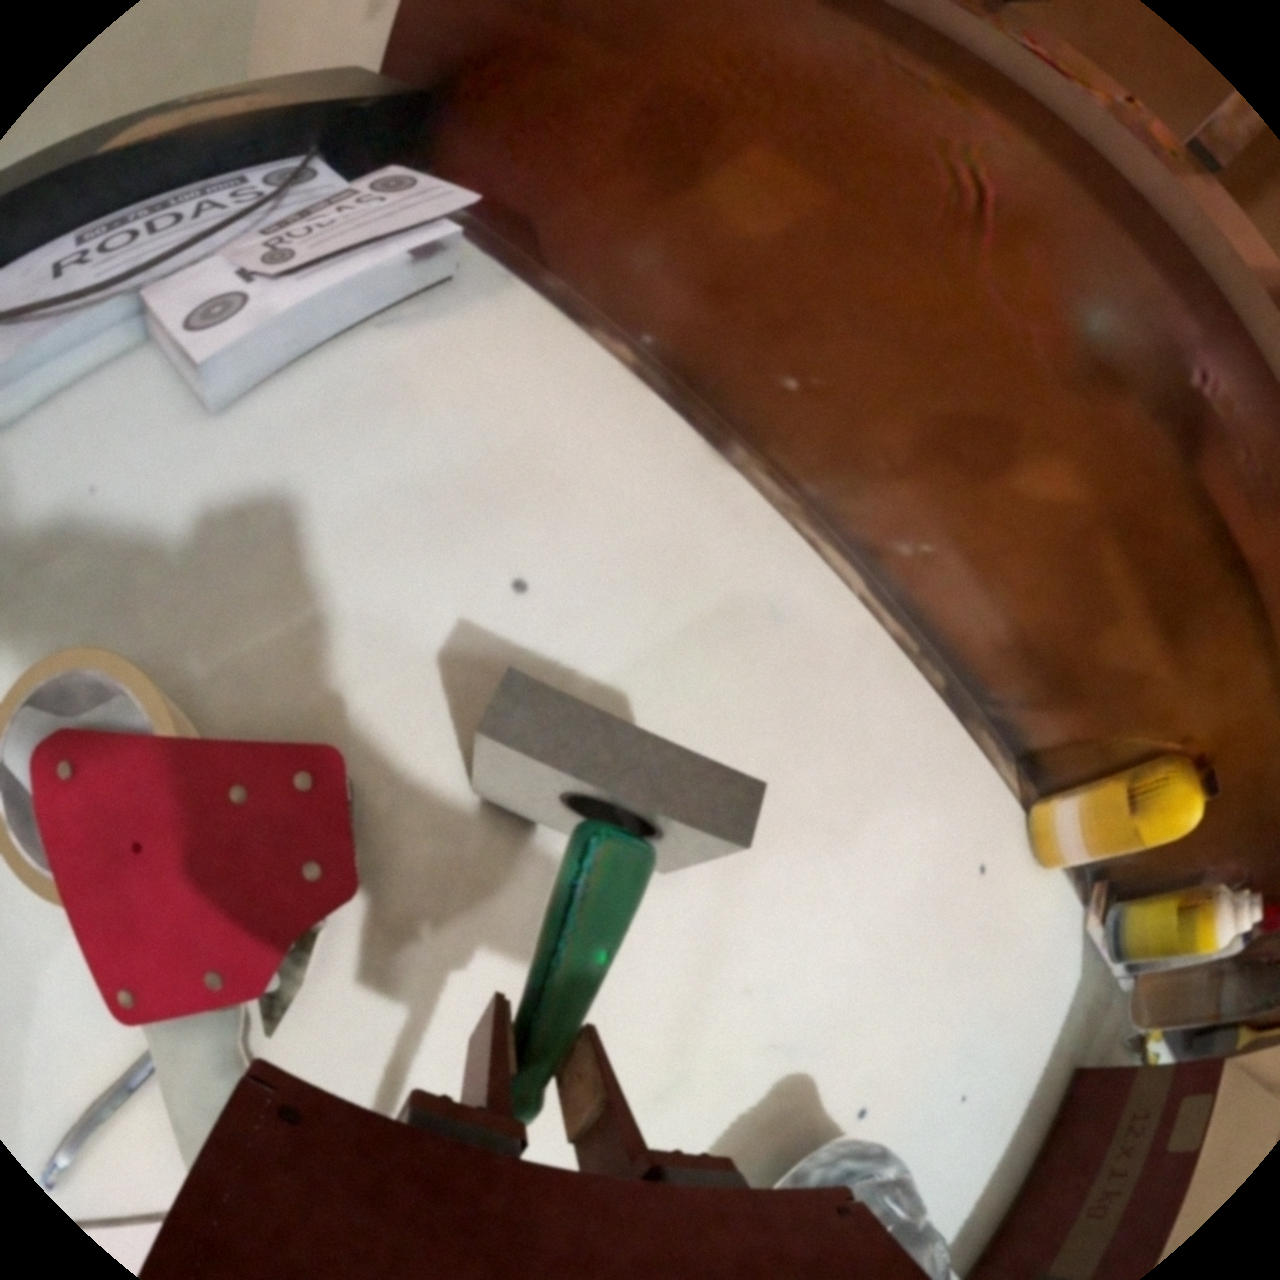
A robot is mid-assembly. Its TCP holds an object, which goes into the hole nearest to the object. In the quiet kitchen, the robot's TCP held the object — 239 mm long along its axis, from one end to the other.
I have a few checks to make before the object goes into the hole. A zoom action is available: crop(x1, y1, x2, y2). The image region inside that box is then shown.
crop(390, 770, 790, 1170)
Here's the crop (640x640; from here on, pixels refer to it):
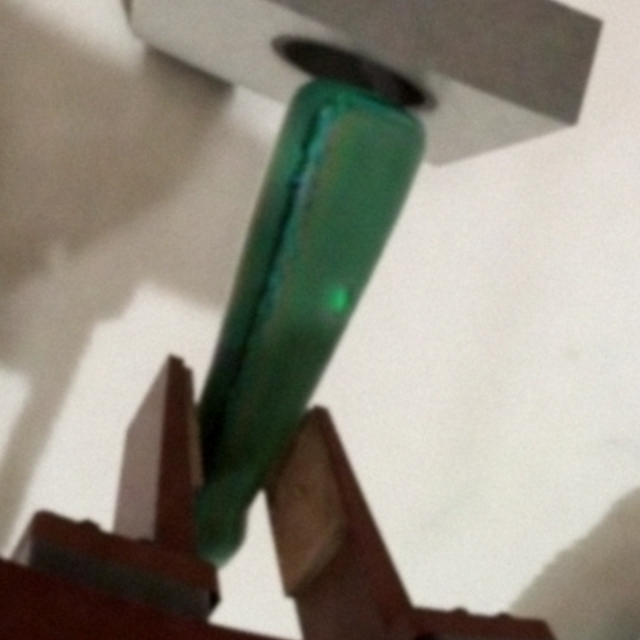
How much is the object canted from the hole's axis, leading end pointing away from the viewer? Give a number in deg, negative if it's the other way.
0
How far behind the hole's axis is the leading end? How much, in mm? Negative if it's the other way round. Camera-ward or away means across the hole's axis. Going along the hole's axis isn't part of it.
-8
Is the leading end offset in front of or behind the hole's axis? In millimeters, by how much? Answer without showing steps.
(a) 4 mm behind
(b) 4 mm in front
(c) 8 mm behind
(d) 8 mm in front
d
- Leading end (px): (366, 102)
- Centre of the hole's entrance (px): (354, 75)
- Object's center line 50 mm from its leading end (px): (285, 319)
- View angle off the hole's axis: 75°
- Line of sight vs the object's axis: 77°
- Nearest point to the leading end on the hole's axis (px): (343, 103)
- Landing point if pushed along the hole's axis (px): (377, 74)
